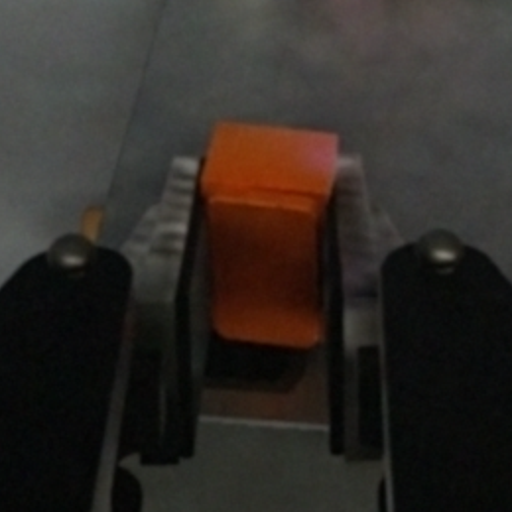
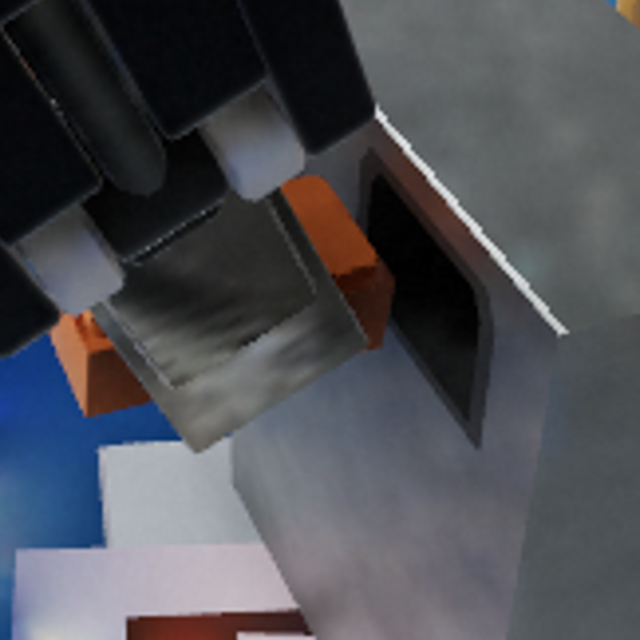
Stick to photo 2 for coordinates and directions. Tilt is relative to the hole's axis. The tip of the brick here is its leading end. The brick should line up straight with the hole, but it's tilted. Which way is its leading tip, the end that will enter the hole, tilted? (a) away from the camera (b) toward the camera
a
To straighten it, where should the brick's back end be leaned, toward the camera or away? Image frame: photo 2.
It should be leaned away from the camera.
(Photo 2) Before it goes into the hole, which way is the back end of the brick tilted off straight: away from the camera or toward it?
The back end is tilted 3° toward the camera.
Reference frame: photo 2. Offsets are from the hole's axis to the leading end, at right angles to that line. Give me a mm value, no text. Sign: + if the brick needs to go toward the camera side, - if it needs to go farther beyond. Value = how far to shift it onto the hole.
5.5
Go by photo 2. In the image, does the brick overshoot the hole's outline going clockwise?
Yes.
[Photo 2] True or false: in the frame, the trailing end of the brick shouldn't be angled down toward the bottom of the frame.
False
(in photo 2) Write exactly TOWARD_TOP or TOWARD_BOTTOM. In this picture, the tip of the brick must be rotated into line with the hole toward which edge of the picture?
TOWARD_TOP
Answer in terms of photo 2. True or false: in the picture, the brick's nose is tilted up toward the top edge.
False
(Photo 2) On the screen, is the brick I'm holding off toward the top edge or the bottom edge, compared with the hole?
top
